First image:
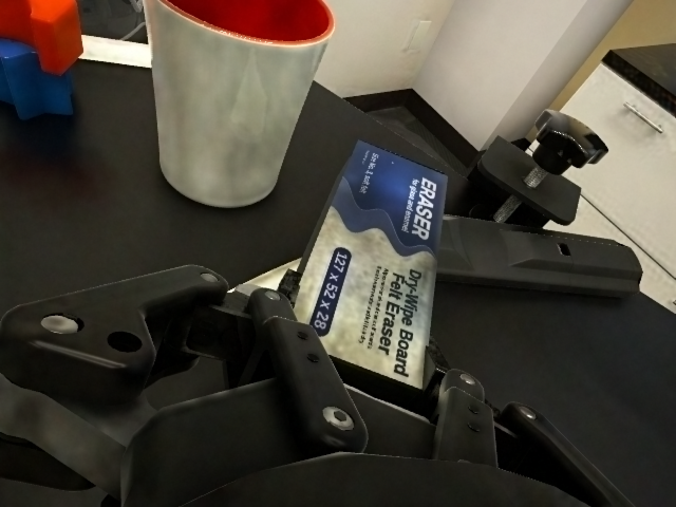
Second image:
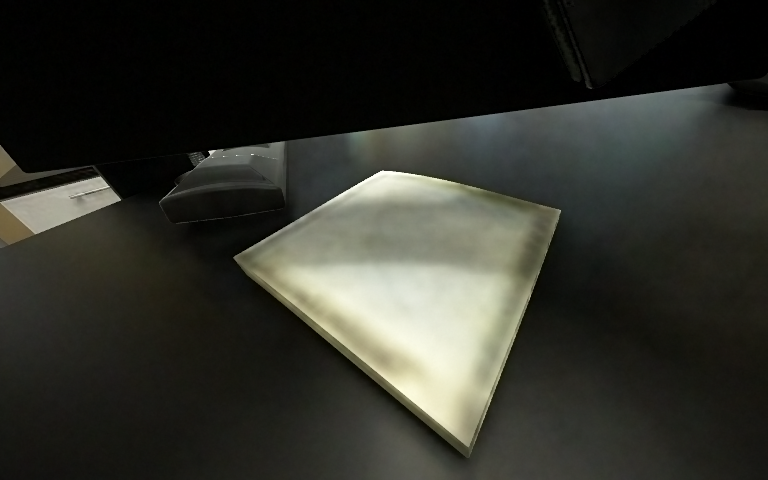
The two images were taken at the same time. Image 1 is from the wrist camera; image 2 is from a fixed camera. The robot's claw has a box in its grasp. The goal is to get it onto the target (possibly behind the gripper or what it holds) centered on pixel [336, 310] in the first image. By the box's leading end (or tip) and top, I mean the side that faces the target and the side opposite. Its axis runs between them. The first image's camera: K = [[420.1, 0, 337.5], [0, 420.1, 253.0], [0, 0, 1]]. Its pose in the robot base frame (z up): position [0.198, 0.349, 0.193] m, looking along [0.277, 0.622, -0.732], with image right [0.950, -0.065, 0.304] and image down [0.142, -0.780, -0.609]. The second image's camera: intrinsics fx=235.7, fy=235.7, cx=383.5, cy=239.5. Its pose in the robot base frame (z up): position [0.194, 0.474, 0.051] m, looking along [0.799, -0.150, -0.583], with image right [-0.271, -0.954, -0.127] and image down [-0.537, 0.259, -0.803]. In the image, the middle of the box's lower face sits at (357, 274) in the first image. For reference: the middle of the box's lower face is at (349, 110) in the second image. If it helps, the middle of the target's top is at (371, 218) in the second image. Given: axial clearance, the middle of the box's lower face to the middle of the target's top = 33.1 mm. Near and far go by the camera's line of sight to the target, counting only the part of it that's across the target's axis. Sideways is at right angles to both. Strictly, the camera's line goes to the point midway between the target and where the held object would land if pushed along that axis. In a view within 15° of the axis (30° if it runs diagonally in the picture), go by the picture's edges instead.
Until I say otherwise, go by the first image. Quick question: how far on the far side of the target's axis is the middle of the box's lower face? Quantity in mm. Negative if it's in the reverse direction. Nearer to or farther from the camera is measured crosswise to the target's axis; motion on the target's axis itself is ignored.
+0.4
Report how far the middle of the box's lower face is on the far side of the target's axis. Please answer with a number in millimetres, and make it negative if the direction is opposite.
+0.4
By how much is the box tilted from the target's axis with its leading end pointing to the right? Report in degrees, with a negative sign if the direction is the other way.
+1.1
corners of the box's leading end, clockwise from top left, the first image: (337, 175), (423, 211), (387, 425), (252, 373)
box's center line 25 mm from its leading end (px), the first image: (375, 240)
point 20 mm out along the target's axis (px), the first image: (348, 290)
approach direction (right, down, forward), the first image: [-0.30, 0.61, 0.73]
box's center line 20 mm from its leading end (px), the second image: (329, 3)
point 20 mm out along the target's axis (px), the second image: (360, 160)
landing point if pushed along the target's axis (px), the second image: (370, 218)
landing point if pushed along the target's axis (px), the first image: (336, 309)
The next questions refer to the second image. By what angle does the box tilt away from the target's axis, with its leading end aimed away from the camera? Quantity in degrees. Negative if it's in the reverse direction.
+1.0
